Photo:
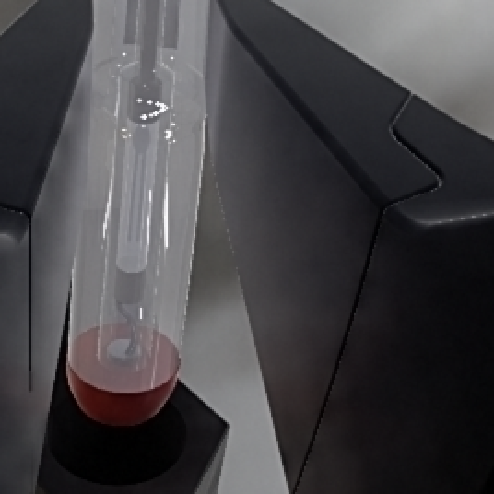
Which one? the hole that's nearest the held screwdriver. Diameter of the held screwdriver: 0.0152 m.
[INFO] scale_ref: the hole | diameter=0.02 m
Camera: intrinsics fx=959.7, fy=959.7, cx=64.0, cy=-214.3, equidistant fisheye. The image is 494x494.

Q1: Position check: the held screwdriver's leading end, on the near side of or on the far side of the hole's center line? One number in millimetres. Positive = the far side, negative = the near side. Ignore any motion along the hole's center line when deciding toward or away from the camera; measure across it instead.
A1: 0
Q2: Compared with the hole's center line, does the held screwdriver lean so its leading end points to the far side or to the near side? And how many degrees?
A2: Near side, 5°
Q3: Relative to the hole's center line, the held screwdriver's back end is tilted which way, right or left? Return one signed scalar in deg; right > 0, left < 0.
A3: +1
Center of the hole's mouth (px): x=116, y=432
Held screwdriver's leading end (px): x=119, y=400
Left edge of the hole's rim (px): x=45, y=427
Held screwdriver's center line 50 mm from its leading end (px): x=145, y=88
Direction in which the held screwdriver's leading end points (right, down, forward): [-0.04, 0.99, 0.13]
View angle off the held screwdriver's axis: 46°
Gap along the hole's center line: 7 mm
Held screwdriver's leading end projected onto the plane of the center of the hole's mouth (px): x=117, y=429
